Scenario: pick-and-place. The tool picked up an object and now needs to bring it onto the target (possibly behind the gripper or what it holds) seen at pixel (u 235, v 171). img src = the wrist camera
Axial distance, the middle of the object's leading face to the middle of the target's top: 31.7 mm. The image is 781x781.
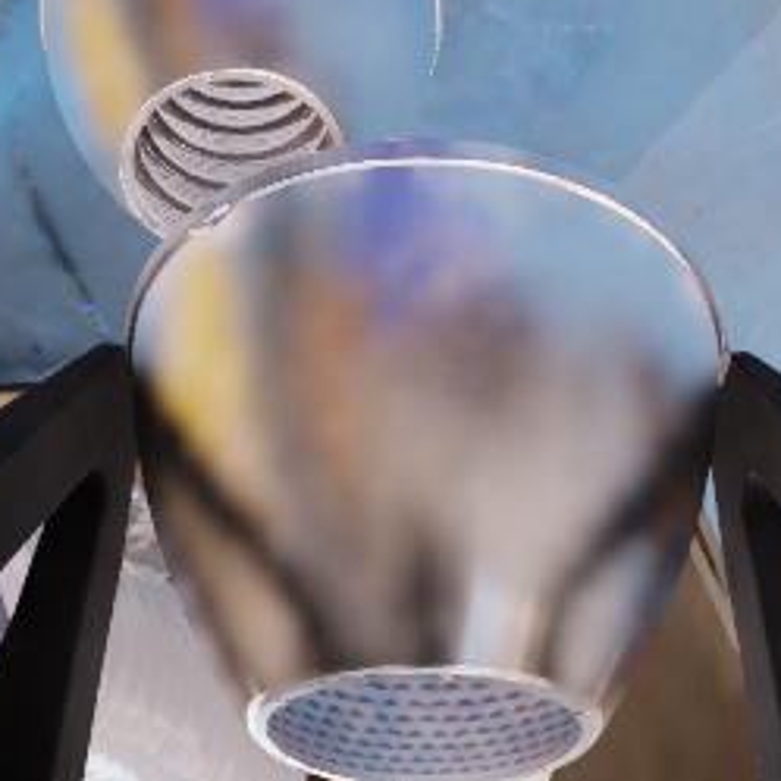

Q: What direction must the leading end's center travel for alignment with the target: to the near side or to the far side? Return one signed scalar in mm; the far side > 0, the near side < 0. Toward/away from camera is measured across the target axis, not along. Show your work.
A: Leading end at (425, 383), target at (235, 171)
Gap along the axis ≈ 31.7 mm
Pushed straight on, it lands at (392, 221)
Its miss has a component of 63.7 px to the far side
Scale that way ≈ 5.78 px/mm
Offset = 63.7 / 5.78 = 11.0 mm
Answer: -11.0
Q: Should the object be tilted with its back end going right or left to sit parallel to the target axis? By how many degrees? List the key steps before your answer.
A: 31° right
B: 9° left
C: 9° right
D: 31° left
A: Leading end at (425, 383)
30 mm back along its center line: (424, 604)
If it were straight, that would be at (471, 598)
The difference has a component of 47.1 px left
At about 10.13 px/mm, that's 47.1 / 10.13 = 4.6 mm
Its back end leans asin(4.6 / 30) = 9° that way, so its leading end points right
Answer: C
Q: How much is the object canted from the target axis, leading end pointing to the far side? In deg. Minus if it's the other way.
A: -1
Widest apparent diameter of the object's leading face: 596 px
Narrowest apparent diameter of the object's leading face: 405 px
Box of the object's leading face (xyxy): [127, 135, 723, 542]
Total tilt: 9°
